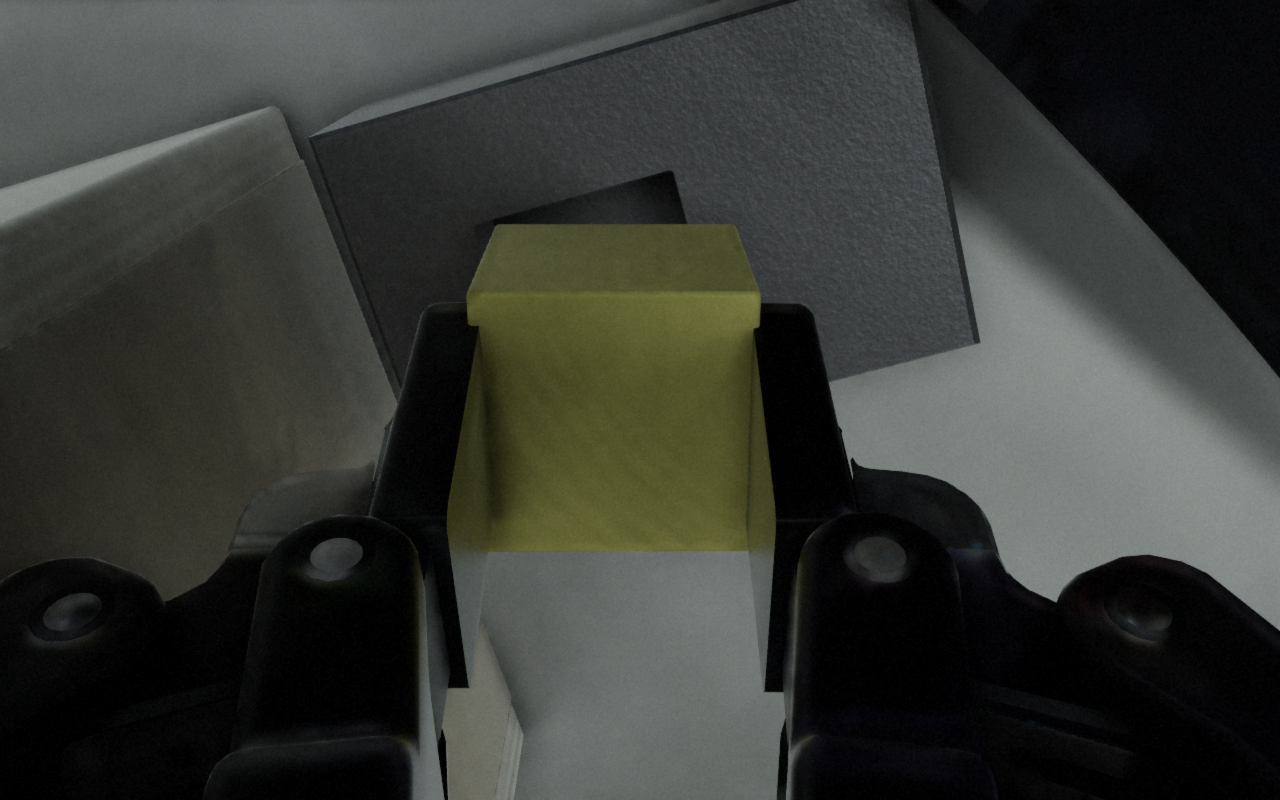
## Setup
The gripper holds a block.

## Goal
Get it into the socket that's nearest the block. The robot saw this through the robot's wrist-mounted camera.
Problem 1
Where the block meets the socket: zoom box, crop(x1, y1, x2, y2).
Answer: crop(450, 90, 920, 560)
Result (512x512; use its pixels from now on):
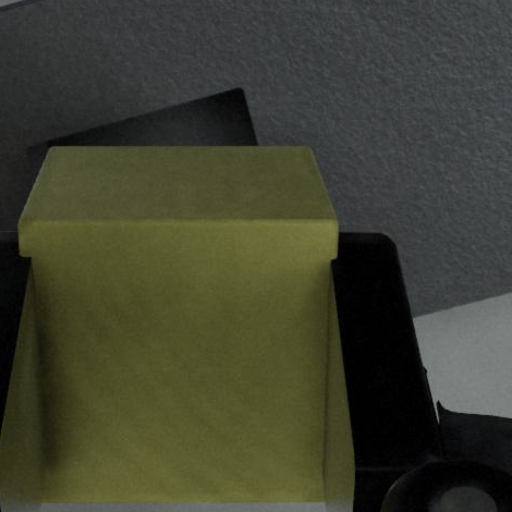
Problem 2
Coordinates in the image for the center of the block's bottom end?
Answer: [181, 269]
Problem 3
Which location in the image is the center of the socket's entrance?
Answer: [164, 223]
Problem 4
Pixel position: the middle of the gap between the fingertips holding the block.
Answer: [179, 303]
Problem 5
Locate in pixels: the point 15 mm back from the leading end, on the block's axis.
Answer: [180, 314]
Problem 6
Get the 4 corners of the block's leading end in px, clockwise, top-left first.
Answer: [49, 144], [312, 145], [304, 385], [59, 386]
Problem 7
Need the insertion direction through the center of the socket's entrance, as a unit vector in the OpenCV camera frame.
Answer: [0.00, -0.35, 0.94]
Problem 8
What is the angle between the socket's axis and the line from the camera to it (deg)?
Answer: 16°
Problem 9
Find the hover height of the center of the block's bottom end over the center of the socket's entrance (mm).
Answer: 33 mm
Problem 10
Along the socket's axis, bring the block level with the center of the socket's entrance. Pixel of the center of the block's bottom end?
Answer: [186, 198]
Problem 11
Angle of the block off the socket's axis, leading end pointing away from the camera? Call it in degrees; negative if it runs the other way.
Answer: -1
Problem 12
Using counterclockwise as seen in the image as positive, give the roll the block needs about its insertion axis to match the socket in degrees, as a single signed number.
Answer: 16
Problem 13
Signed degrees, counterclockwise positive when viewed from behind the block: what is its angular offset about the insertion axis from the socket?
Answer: -16
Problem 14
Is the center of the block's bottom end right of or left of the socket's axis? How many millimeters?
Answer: right, 3 mm
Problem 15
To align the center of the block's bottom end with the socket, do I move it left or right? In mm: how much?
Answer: left, 3 mm
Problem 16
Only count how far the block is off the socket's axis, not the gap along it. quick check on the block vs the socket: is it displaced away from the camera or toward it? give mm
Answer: toward the camera, 4 mm
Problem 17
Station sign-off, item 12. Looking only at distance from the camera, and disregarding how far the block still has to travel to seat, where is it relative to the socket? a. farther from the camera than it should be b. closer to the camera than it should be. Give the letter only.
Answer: b
